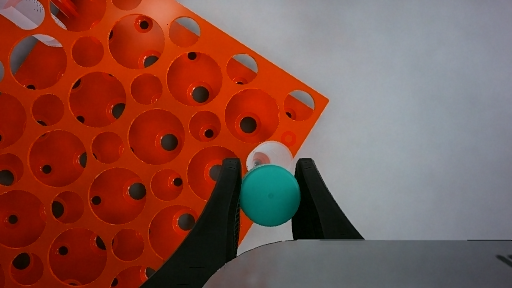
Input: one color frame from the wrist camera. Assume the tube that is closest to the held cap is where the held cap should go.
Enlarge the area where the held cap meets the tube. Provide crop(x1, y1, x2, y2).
crop(190, 118, 360, 288)
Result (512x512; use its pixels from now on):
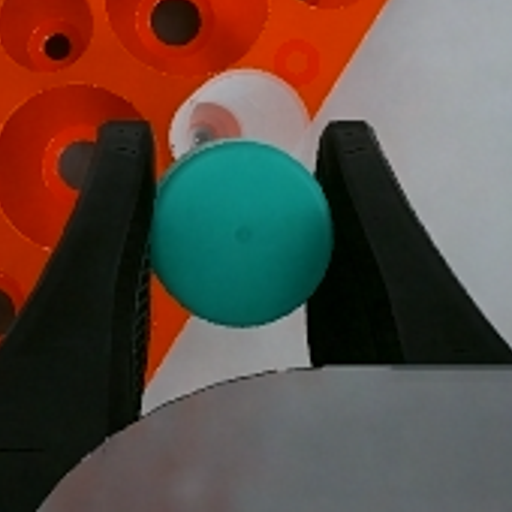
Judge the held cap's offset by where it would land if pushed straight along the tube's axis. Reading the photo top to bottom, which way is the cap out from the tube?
Toward the bottom
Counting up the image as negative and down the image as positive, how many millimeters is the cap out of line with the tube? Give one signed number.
+11 mm
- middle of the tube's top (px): (246, 133)
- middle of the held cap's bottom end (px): (235, 229)
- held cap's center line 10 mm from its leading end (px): (241, 234)
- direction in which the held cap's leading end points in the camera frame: [-0.04, 0.06, 1.00]
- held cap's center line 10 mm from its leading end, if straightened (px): (243, 235)
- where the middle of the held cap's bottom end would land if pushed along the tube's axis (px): (224, 221)
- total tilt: 1°
